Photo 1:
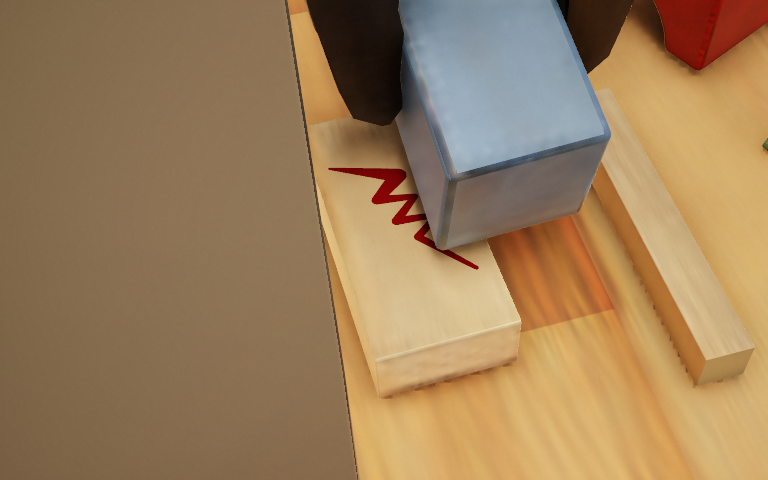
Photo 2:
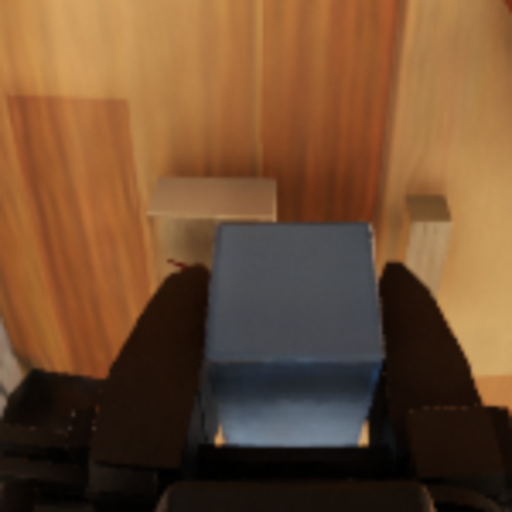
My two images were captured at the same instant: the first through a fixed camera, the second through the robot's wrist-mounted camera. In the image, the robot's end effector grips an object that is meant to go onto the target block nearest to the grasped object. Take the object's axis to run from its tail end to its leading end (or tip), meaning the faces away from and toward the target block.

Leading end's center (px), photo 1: (463, 102)
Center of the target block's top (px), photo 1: (402, 216)
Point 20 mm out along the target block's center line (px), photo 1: (399, 150)
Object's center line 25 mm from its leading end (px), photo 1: (477, 33)
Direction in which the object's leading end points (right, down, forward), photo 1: [-0.04, 0.37, 0.93]
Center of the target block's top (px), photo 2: (218, 310)
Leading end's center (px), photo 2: (291, 298)
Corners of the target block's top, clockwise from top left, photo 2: (145, 214), (275, 217), (277, 384), (173, 381)
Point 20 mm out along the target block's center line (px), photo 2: (210, 373)
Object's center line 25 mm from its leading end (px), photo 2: (291, 404)
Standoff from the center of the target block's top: 10.9 mm
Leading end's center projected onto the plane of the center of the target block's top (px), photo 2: (291, 265)
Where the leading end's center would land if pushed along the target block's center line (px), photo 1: (461, 137)
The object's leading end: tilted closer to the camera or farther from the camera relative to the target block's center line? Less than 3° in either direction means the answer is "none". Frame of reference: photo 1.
Farther
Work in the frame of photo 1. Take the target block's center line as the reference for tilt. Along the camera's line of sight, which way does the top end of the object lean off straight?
Toward the camera
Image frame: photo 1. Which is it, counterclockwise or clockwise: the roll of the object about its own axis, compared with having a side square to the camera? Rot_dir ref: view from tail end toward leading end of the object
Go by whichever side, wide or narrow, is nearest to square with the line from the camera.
Counterclockwise
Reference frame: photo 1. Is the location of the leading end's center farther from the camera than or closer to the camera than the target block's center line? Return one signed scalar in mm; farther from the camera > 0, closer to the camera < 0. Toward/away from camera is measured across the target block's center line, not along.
+20.6
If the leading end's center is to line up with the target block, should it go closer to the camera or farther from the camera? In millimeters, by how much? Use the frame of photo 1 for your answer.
Closer, 20.6 mm
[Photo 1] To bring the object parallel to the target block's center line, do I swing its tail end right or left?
Left
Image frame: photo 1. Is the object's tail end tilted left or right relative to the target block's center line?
Right
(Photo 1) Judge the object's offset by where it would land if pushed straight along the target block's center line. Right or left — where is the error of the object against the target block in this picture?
Right
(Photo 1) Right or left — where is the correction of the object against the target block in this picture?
Left
